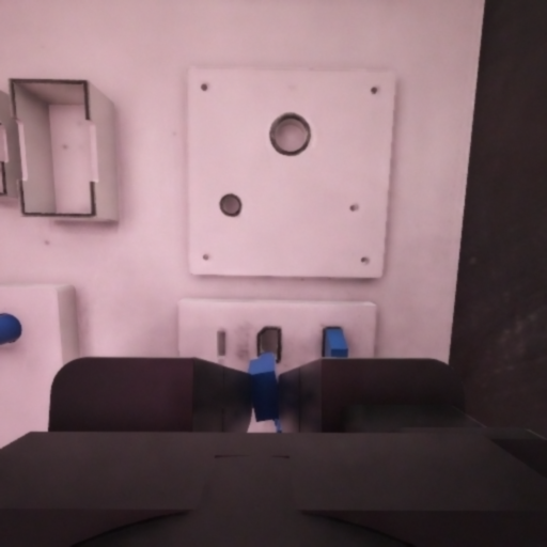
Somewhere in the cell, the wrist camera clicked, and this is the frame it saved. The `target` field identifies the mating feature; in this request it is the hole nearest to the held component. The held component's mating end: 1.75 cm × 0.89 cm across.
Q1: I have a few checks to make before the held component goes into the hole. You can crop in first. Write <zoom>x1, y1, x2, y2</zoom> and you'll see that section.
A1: <zoom>210, 310, 320, 420</zoom>
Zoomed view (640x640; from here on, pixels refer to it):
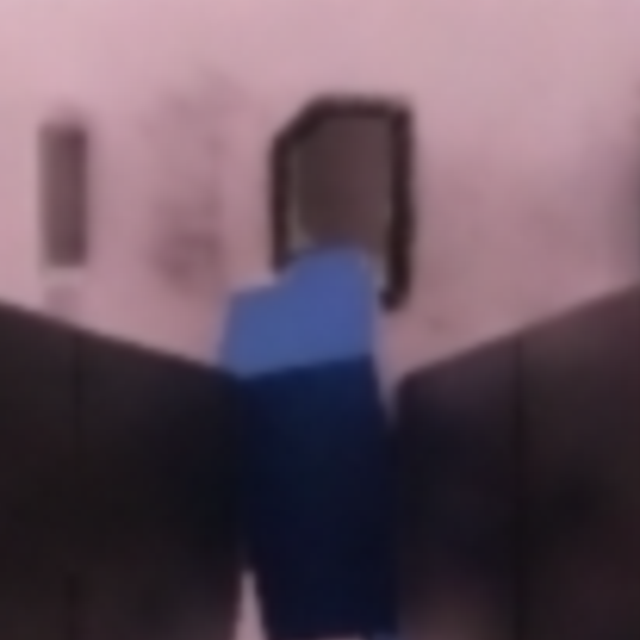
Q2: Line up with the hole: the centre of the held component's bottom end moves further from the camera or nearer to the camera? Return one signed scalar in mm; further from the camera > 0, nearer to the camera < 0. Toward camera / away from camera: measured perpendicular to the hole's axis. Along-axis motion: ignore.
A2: -4
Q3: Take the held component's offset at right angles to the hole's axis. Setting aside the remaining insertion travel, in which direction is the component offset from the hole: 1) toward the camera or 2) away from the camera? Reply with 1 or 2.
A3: 2
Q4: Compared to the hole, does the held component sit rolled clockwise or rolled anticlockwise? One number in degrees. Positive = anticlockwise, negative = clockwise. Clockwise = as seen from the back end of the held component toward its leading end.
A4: 11
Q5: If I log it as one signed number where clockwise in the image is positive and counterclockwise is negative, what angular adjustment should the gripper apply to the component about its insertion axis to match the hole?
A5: 11°
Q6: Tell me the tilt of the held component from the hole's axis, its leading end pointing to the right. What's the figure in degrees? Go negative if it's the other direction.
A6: 0
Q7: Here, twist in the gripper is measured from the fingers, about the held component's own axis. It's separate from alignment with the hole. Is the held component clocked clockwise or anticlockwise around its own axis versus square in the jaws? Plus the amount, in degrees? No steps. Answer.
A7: 11° anticlockwise
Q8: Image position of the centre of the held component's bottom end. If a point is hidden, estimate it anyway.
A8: (329, 342)
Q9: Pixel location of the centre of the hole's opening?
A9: (342, 204)
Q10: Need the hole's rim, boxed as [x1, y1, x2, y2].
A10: [294, 117, 390, 289]
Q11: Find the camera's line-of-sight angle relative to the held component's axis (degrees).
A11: 26
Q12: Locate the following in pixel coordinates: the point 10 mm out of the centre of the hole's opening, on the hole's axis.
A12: (340, 244)
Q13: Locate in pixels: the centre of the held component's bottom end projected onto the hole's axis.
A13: (337, 301)
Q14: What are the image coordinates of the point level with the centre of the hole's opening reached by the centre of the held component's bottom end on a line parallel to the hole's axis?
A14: (335, 239)
